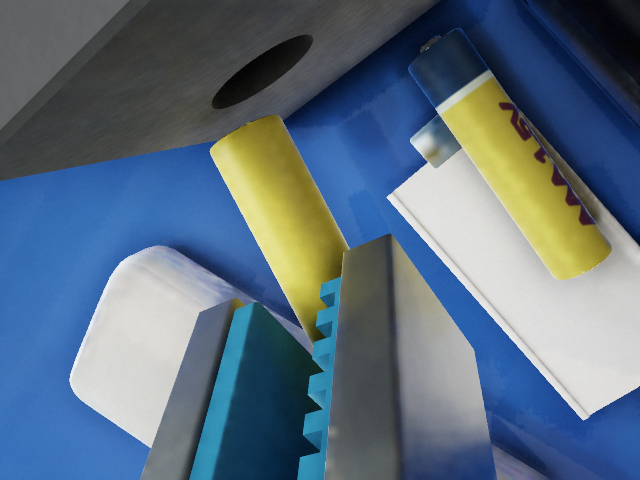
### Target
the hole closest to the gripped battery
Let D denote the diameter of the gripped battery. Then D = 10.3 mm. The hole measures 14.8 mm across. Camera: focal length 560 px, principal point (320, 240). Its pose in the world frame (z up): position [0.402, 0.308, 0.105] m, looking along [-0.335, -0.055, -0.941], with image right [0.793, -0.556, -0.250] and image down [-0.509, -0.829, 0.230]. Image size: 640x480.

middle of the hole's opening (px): (262, 73)
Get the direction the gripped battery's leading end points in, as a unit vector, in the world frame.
[0.09, 0.99, -0.05]
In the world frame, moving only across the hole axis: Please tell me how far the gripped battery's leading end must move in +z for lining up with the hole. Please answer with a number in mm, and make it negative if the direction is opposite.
1.5
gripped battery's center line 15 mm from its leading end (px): (297, 234)
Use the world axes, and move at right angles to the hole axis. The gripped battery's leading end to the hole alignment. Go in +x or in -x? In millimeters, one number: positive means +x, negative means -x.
6.9
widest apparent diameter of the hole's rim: 122 px
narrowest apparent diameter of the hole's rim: 30 px
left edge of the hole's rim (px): (212, 107)
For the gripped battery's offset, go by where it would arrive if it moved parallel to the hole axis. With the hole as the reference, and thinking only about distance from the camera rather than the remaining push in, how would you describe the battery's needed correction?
Closer to the camera
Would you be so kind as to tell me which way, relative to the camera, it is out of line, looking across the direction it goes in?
Away from the camera
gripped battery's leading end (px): (243, 132)
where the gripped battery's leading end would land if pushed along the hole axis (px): (226, 106)
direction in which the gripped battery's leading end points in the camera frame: [-0.47, -0.88, -0.04]
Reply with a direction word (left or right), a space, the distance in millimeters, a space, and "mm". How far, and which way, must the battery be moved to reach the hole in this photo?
right 6.1 mm
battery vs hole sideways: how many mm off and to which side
6.1 mm, left
